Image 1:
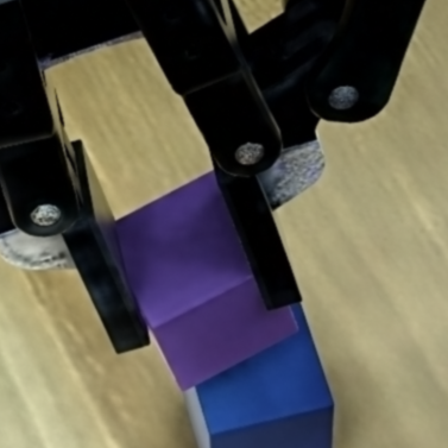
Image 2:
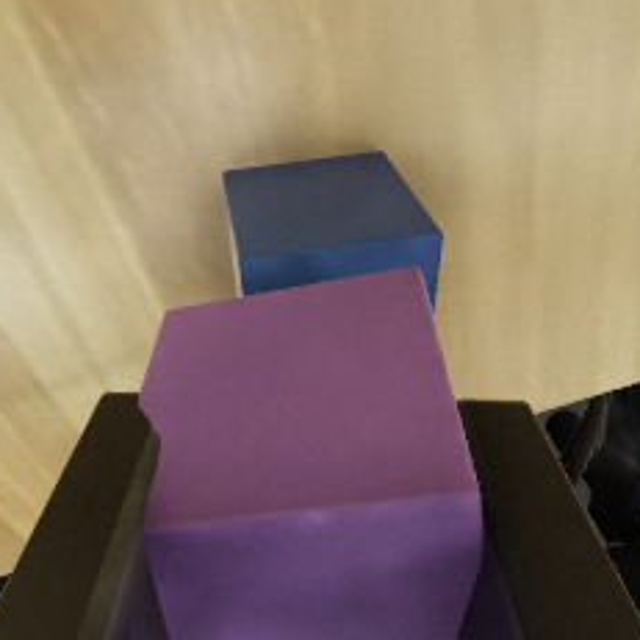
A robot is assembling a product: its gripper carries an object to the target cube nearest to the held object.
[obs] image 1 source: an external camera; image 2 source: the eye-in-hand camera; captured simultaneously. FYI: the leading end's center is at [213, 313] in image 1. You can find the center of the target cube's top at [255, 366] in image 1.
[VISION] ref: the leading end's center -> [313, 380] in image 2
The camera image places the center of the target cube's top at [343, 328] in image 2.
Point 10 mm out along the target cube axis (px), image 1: [255, 340]
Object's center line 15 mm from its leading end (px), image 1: [196, 275]
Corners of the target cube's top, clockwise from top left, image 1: [177, 327], [300, 298], [336, 406], [209, 435]
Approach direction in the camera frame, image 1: [0.04, 0.53, 0.85]
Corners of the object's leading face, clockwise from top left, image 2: [162, 307], [419, 261], [442, 441], [233, 468]
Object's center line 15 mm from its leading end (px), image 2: [314, 497]
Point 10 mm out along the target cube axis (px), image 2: [363, 380]
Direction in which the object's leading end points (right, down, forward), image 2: [0.04, -0.60, 0.80]
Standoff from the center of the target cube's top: 14 mm
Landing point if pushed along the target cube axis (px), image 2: [290, 302]
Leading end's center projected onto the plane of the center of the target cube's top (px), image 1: [215, 350]

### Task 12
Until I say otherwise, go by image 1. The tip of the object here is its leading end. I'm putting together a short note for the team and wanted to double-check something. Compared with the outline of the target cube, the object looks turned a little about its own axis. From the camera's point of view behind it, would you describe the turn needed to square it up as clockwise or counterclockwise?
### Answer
Clockwise

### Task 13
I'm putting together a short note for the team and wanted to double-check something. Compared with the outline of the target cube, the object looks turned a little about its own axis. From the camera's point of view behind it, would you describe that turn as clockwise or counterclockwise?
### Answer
Counterclockwise

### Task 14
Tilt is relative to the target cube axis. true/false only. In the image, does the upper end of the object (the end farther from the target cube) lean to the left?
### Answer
true

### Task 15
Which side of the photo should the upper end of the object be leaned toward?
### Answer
The right.

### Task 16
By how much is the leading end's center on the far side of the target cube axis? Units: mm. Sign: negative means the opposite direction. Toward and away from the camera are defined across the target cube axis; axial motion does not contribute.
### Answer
+4

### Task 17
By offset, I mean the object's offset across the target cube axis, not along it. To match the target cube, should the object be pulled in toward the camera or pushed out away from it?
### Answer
Pulled in

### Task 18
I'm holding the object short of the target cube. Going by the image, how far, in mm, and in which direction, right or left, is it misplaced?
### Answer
8 mm, left

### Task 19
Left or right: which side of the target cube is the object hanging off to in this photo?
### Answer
left

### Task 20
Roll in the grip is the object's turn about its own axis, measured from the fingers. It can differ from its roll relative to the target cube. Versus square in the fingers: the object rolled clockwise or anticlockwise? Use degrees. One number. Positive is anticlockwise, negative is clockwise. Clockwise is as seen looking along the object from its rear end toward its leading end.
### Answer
+13

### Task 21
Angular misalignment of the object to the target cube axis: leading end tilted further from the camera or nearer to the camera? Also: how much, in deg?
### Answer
2 degrees further

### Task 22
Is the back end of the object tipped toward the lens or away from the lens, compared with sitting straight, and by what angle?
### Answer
Toward the lens, 2°
